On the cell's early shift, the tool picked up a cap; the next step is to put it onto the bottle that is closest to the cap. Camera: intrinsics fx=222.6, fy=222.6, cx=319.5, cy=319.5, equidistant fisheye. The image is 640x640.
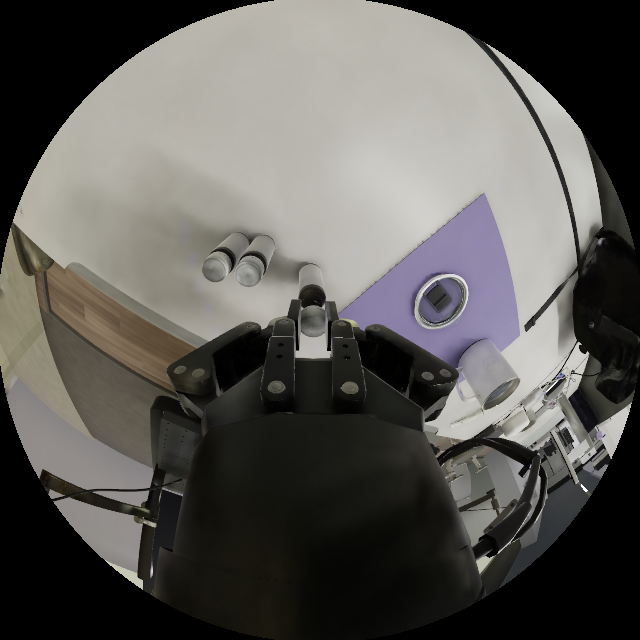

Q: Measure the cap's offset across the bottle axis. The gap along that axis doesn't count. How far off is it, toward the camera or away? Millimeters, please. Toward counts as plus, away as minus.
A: -1.9 mm

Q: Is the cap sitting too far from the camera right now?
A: Yes
